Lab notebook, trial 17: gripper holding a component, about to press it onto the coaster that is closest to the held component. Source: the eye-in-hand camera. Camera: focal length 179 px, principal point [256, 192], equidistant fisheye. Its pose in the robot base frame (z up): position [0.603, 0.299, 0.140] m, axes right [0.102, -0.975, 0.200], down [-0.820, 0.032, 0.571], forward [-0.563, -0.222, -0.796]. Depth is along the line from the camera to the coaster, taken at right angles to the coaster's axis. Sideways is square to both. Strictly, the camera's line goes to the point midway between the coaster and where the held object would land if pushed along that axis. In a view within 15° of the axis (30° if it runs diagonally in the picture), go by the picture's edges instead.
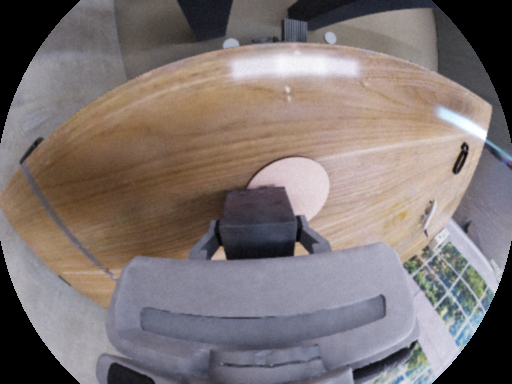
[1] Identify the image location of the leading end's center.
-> [257, 212]
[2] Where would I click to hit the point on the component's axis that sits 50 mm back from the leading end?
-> [259, 250]
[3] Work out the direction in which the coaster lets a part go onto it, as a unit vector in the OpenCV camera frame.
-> [-0.20, -0.57, 0.80]
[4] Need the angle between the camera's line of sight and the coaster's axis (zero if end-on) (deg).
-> 44 degrees
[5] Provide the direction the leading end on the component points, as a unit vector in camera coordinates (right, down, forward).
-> [-0.02, -0.47, 0.88]
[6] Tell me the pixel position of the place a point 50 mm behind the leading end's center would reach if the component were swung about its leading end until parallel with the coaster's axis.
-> [270, 254]
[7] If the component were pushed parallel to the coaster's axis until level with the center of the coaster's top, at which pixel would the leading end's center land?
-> [255, 207]
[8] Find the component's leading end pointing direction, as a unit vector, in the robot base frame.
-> [-0.11, -0.19, -0.98]
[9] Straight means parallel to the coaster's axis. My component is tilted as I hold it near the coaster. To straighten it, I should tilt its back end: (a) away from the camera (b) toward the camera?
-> a
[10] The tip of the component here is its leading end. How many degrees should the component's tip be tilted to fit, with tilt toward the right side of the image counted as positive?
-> -7°
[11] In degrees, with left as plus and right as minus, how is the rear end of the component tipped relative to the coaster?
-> +7°
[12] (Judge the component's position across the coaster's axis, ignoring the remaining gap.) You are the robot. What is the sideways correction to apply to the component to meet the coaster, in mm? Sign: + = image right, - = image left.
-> +34.1 mm
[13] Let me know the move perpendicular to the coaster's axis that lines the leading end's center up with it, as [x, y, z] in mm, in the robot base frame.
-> [6.9, -34.7, 0.0]
